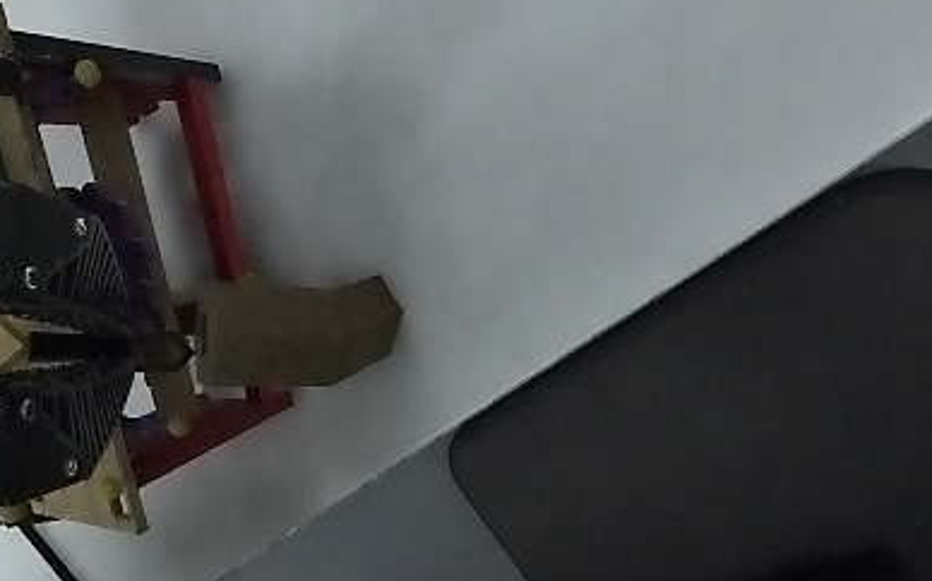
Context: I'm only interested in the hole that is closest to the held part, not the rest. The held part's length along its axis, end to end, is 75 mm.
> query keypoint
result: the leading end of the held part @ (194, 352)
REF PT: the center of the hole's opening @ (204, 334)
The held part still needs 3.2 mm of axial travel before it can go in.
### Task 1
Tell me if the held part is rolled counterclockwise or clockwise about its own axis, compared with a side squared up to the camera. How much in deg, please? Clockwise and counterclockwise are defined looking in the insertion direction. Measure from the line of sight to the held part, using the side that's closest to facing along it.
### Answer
Unclear from this view: somewhere between 6° clockwise and 22° counterclockwise. I'd look again from closer, or from another side.

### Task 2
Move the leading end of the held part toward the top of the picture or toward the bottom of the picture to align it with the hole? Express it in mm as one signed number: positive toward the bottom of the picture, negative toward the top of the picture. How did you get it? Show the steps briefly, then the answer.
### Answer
Leading end at (194, 352), hole at (204, 334)
Gap along the axis ≈ 3.2 mm
Pushed straight in, it lands at (203, 353)
Its miss has a component of 18.4 px toward the bottom of the picture
Scale that way ≈ 2.65 px/mm
Offset = 18.4 / 2.65 = 6.9 mm
Final answer: -6.9

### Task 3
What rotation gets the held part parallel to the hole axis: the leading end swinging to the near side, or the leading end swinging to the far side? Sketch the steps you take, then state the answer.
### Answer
If it were straight, the held part would be seen about 79° from end-on
It's seen about 70° from end-on
Its tail end leans 79 - 70 = 9° to the near side, so its leading end points to the far side
Final answer: Near side

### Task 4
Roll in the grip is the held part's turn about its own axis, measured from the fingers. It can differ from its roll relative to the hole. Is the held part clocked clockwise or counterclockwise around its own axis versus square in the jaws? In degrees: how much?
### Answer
Can't tell exactly from this view: somewhere between 10° clockwise and 18° counterclockwise. I'd look again from closer, or from another side.

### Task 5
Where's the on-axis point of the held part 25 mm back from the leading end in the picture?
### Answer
(126, 350)

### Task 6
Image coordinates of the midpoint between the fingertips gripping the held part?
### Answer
(117, 348)

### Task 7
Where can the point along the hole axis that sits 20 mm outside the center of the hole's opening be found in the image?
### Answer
(149, 333)

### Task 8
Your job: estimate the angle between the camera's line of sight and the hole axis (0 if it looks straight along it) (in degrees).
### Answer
78

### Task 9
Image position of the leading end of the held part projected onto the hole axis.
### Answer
(195, 334)
